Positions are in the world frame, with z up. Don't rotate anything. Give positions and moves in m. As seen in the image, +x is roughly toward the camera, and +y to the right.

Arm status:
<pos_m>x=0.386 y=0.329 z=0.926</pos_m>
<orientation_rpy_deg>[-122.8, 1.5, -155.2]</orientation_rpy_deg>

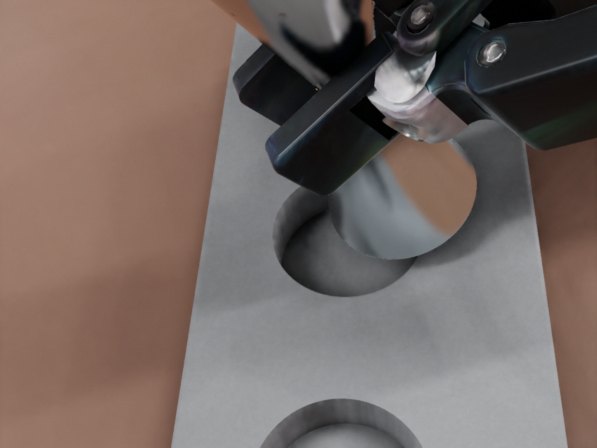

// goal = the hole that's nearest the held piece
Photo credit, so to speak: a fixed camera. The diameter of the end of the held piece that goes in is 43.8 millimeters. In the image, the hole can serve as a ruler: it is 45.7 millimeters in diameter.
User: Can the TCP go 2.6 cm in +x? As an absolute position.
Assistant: x=0.412 y=0.329 z=0.926
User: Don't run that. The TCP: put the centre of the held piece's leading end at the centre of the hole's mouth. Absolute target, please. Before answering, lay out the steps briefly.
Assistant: Now at x=0.386 y=0.329 z=0.926
Move by x=0.006 y=-0.016 z=-0.011
x: 0.386 + 0.006 = 0.392
y: 0.329 - 0.016 = 0.313
z: 0.926 - 0.011 = 0.915
=> x=0.392 y=0.313 z=0.915
